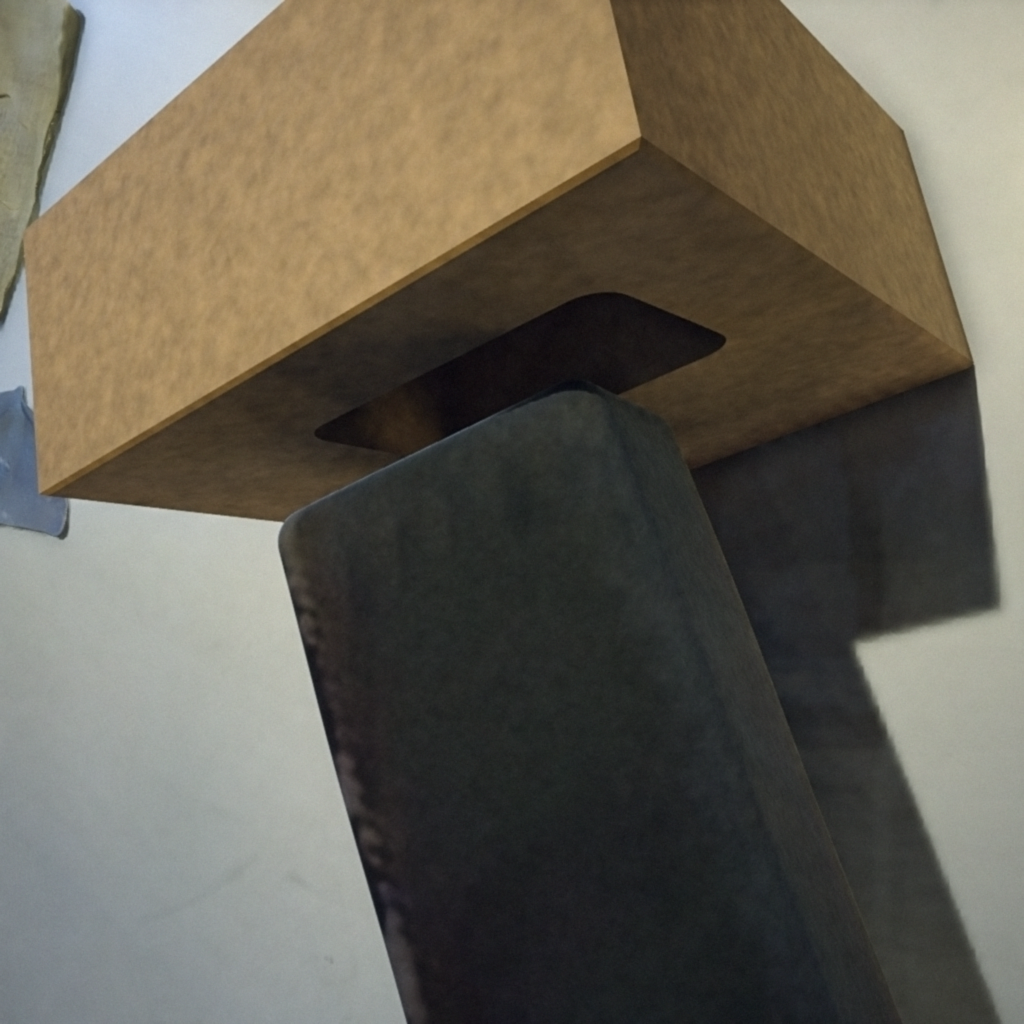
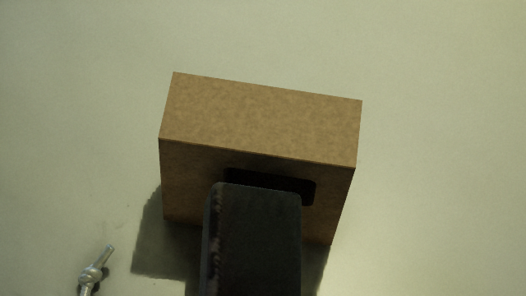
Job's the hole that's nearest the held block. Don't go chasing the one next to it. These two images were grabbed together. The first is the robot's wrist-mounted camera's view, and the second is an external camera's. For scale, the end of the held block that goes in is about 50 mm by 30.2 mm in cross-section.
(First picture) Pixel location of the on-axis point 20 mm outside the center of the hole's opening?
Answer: x=542, y=533
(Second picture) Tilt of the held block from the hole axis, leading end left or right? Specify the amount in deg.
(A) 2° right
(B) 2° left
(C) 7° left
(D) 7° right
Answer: C
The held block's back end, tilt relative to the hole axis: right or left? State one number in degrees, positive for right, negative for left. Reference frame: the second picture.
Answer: 7
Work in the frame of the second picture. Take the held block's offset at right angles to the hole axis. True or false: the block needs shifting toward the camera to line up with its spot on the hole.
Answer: False
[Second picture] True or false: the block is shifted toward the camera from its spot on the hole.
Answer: True
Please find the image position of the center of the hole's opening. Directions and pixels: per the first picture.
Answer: x=515, y=390
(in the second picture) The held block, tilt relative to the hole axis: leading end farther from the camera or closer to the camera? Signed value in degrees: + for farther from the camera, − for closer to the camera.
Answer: -4
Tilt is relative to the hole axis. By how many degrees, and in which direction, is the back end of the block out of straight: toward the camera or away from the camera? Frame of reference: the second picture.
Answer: 4°, away from the camera
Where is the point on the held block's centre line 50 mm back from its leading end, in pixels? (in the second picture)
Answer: x=249, y=284
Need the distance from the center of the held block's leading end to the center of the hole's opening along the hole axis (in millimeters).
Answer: 7.6 mm
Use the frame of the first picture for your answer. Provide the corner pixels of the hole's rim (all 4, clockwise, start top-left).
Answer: x=300, y=435, x=604, y=279, x=738, y=342, x=454, y=465
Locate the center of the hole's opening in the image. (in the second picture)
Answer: x=269, y=187
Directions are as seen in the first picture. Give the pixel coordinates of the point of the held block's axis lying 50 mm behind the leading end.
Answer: x=585, y=831
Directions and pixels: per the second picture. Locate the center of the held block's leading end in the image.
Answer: x=252, y=195
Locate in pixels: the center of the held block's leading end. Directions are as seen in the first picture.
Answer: x=466, y=460
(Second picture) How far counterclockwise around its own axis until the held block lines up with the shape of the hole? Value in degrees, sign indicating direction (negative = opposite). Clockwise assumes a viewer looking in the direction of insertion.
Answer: 11
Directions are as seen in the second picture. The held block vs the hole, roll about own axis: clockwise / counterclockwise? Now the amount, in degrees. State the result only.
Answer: Clockwise, 11°
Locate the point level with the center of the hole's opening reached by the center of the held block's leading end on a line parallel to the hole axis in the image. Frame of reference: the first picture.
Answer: x=457, y=408
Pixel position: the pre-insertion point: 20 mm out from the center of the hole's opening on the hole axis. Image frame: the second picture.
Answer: x=264, y=220
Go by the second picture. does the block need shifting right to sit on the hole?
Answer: yes
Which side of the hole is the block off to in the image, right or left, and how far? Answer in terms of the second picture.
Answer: Left, 8.3 mm
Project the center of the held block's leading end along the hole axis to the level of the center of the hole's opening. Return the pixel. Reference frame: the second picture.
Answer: x=254, y=182
